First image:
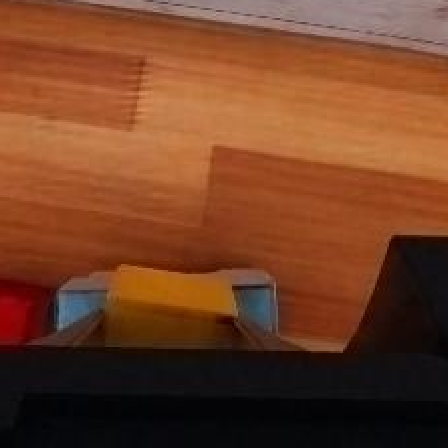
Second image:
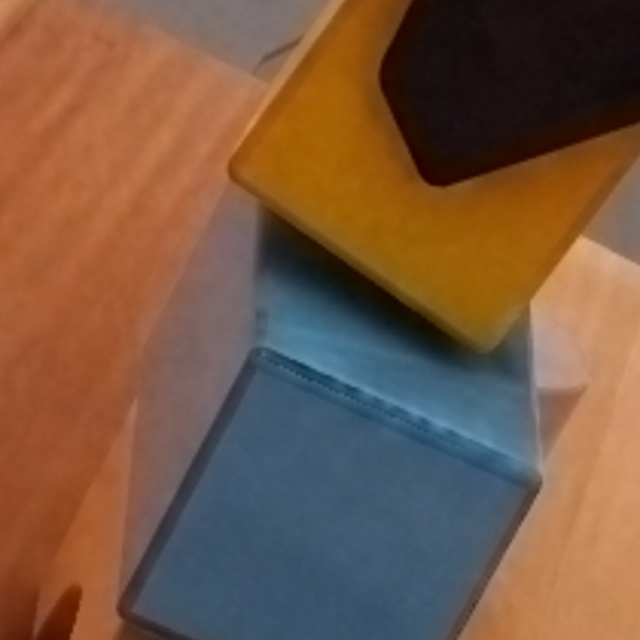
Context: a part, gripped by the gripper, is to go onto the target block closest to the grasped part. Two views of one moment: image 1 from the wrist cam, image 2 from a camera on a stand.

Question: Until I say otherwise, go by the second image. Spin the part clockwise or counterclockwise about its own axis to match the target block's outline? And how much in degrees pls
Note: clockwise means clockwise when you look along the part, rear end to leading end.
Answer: counterclockwise, 9 degrees
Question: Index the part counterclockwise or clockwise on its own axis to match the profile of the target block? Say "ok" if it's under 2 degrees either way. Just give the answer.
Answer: counterclockwise
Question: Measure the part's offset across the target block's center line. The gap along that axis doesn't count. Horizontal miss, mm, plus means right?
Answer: -4.9 mm
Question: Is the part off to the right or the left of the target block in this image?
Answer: The left
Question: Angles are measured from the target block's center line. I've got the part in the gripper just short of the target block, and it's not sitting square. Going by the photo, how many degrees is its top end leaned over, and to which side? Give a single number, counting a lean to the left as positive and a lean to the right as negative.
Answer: -8°
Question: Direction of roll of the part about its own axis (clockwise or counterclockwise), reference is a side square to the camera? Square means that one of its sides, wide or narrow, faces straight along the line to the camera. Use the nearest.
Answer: counterclockwise
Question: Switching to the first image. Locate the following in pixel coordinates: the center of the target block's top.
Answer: (165, 347)
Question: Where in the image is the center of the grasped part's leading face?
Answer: (167, 330)
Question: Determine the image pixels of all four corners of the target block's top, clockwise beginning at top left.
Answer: (53, 290), (274, 283), (283, 408), (48, 417)
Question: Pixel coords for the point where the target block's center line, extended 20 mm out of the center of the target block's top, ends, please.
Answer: (164, 368)
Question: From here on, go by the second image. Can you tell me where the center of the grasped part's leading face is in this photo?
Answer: (373, 220)
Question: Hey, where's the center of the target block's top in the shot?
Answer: (399, 283)
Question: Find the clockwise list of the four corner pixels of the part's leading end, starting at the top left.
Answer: (269, 84), (520, 262), (483, 364), (217, 176)
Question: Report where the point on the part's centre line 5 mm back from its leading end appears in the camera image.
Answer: (404, 179)
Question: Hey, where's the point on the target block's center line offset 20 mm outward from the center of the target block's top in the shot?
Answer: (496, 101)
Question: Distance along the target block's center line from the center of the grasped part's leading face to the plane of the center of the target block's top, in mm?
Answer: 4.4 mm
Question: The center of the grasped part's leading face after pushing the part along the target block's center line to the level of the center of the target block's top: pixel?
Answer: (352, 260)
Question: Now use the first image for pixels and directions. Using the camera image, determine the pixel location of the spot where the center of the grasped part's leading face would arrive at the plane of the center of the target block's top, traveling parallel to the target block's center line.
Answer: (167, 327)
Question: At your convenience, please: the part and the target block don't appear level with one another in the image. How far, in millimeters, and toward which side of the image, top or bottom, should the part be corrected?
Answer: Toward the bottom, 4.8 mm
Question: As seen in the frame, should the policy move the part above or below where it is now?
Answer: Below
